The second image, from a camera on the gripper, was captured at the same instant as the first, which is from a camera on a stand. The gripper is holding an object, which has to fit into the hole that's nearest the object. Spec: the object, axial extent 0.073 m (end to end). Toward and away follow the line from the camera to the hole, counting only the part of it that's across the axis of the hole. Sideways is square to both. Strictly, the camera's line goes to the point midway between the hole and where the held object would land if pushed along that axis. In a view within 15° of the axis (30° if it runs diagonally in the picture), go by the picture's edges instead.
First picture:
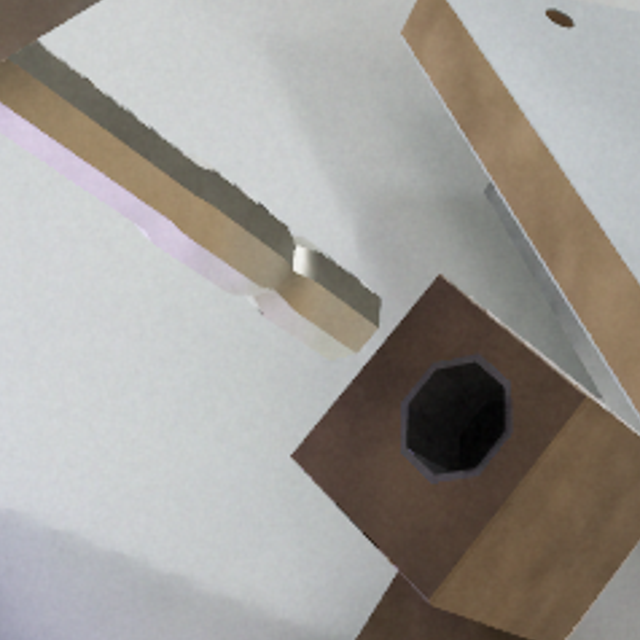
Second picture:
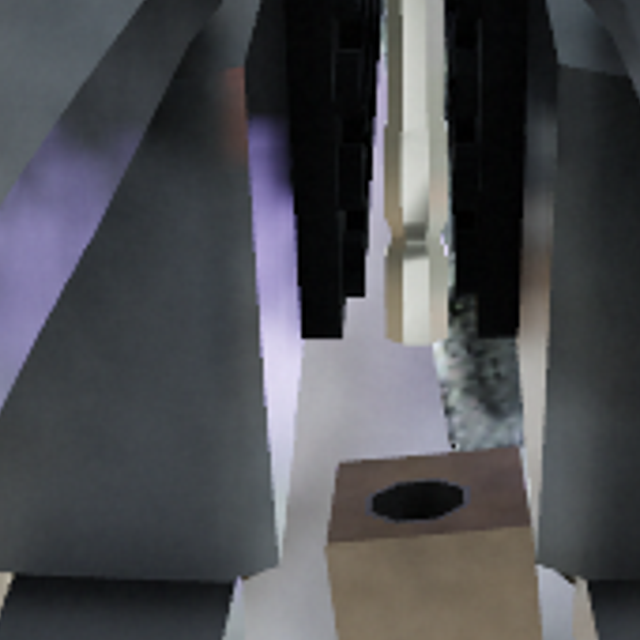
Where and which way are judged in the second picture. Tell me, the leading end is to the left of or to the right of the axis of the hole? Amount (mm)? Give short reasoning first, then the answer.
Leading end at [417, 334], hole at [417, 500]
Gap along the axis ≈ 18.2 mm
Pushed straight in, it lands at [435, 505]
Its miss has a component of 17.2 px to the right
Scale that way ≈ 10.01 px/mm
Offset = 17.2 / 10.01 = 1.7 mm
So: right, 1.7 mm
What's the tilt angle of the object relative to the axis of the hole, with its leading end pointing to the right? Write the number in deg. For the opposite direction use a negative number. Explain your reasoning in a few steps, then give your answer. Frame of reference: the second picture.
Leading end at [417, 334]
30 mm back along its center line: [414, 22]
If it were straight, that would be at [384, 23]
The difference has a component of 29.8 px to the right
At about 10.89 px/mm, that's 29.8 / 10.89 = 2.7 mm
Its back end leans asin(2.7 / 30) = 5° that way, so its leading end points to the left
So: -5
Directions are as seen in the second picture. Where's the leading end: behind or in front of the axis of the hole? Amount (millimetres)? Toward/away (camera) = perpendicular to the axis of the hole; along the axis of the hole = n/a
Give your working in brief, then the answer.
The second picture: leading end at [417, 334], hole at [417, 500]
The first picture: leading end at [346, 321], hole at [455, 417]
Let g be the gap along the axis, d the offset away from the second picture's camera, and s the offset to the right in the second picture
s ≈ 1.7 mm
In the second picture it looks 15.9 mm out along the axis: 0.91 g + 0.41 d = 15.9
In the first picture it looks -1.9 mm across the axis (down is positive): 0.99 d - 0.11 s = -1.9
Solving: g = 18.3 mm, d = -1.7 mm
So: in front, 1.7 mm
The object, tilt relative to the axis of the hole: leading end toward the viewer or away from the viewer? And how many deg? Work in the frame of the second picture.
away, 1°
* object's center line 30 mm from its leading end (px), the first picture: [65, 118]
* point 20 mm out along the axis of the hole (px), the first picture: [333, 343]
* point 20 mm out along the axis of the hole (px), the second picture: [396, 313]
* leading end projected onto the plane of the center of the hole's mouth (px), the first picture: [454, 390]
